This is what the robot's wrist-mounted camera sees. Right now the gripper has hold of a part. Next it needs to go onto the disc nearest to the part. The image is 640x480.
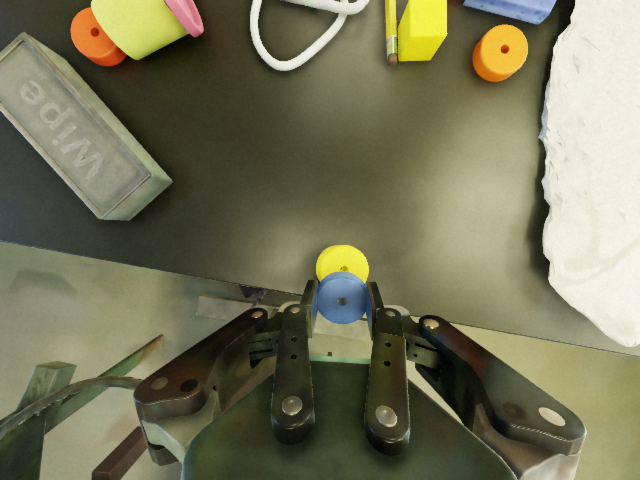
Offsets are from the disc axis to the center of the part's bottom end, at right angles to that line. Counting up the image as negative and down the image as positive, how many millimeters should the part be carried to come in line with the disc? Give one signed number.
-16.2 mm
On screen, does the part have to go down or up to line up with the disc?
Up
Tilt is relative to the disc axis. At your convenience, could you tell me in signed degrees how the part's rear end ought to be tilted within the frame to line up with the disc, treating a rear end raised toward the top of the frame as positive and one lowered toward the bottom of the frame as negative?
+12°
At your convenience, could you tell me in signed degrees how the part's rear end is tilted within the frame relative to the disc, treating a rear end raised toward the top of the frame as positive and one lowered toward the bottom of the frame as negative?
-12°
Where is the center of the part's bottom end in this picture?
(341, 293)
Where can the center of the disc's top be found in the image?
(344, 270)
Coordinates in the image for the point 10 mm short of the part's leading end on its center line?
(341, 300)
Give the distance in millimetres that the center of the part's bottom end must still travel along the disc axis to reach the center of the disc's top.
Can't tell exactly when looking along the axis: roughly 0 to 7 mm. A side view would settle it.
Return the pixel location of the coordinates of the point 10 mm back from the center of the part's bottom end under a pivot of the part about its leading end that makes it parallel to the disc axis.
(343, 298)
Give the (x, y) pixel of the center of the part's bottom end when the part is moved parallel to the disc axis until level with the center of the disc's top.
(341, 292)
